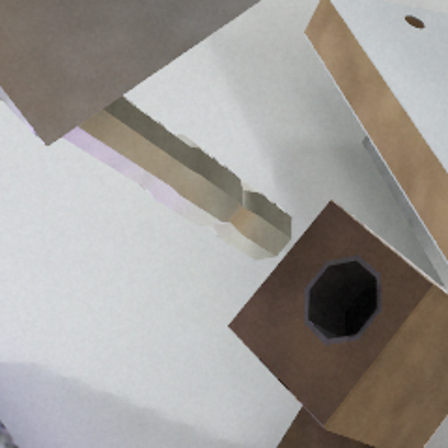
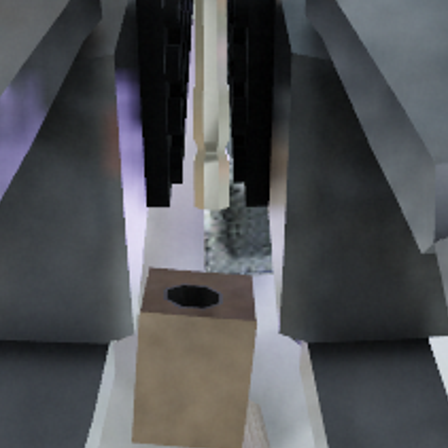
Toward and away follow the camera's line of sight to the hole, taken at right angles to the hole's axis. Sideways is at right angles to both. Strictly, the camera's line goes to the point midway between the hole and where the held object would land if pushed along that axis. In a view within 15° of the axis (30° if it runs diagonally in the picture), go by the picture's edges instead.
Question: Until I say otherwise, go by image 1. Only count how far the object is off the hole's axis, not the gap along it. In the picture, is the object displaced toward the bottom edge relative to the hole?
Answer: No
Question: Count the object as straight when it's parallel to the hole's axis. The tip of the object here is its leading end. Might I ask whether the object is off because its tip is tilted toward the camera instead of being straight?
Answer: No
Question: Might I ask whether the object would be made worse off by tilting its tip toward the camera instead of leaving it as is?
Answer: No
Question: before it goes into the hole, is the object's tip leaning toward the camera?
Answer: no
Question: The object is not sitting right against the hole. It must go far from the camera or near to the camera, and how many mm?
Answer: Near to the camera, by 1.5 mm.
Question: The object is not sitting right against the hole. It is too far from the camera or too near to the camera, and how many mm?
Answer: Too far from the camera, by 1.5 mm.
